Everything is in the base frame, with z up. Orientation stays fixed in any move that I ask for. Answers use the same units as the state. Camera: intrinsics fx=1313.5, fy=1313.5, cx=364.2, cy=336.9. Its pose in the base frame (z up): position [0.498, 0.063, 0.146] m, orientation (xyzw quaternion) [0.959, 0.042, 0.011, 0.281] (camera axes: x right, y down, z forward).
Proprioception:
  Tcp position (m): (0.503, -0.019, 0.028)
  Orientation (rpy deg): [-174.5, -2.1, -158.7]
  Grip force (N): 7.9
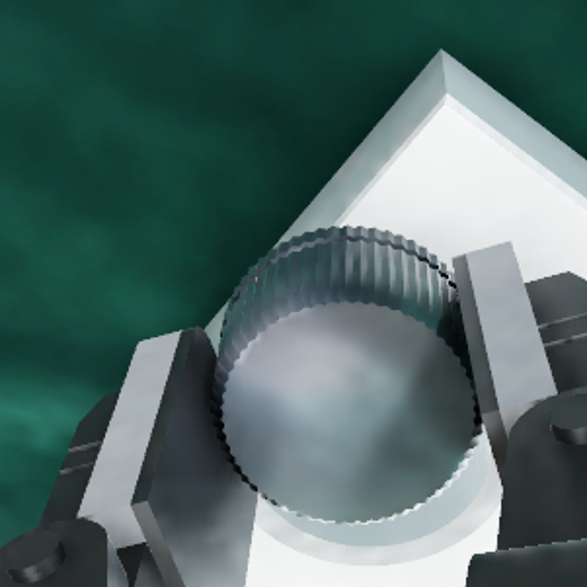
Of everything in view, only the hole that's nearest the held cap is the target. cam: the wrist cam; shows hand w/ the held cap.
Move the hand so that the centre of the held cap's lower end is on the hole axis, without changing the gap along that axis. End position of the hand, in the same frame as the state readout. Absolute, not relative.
(0.507, -0.037, 0.028)
